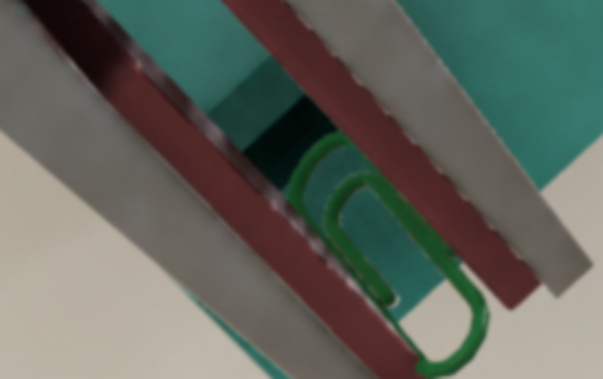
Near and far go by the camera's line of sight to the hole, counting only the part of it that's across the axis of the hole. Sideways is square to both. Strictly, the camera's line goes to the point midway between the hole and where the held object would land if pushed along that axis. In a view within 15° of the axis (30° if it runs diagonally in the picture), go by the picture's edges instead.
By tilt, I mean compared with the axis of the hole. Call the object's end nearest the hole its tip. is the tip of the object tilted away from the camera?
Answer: yes
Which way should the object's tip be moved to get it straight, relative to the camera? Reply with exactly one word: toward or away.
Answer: toward
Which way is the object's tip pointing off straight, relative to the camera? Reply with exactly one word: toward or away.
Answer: away
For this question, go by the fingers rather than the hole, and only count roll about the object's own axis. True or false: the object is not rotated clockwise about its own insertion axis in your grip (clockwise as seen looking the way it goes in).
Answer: True
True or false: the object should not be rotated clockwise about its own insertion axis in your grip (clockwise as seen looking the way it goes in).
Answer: False
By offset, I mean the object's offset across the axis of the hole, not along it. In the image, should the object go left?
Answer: Yes
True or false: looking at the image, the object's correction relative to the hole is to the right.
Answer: False
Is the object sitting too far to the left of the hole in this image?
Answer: No
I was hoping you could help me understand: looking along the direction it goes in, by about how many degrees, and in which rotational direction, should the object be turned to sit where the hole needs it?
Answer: 10° clockwise
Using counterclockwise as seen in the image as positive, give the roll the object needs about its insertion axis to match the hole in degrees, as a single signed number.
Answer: -10
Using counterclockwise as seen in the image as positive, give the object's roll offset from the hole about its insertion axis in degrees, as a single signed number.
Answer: 10
